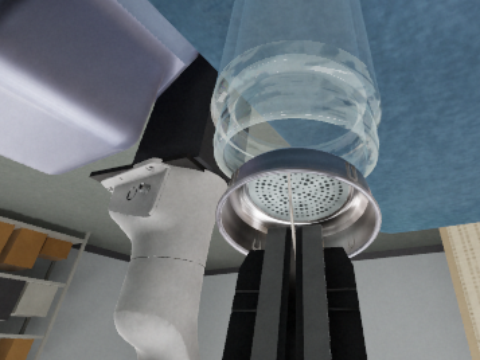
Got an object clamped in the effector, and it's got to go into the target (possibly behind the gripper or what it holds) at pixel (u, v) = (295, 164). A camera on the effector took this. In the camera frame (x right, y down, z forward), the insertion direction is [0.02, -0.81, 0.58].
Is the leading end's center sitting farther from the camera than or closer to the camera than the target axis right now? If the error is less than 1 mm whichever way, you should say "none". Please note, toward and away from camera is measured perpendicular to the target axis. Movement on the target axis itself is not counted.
Farther
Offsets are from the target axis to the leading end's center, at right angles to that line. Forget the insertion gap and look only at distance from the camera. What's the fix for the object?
Move it toward the camera.
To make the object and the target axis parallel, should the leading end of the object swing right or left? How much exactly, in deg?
Left, 0.9 deg
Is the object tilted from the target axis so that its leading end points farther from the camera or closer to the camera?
Farther
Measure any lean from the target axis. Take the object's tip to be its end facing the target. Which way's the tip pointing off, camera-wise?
Away from the camera.
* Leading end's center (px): (298, 190)
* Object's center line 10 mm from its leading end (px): (298, 213)
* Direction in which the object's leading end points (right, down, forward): [0.04, -0.63, 0.77]
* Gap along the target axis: 9.1 mm
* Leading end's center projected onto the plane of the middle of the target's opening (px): (298, 167)
